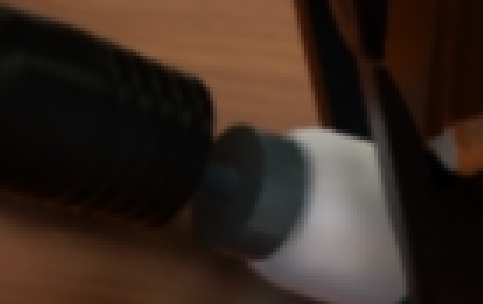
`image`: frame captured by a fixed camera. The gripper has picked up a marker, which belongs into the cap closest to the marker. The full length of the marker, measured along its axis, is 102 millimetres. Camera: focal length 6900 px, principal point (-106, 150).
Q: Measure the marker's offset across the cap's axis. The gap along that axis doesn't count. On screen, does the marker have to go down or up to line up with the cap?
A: Up

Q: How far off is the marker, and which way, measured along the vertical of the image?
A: 2 mm toward the bottom

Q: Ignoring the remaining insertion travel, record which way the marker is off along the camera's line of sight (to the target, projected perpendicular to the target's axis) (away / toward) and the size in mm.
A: Away, 1 mm

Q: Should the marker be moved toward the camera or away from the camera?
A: toward the camera

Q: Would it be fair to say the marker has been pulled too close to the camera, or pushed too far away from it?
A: pushed
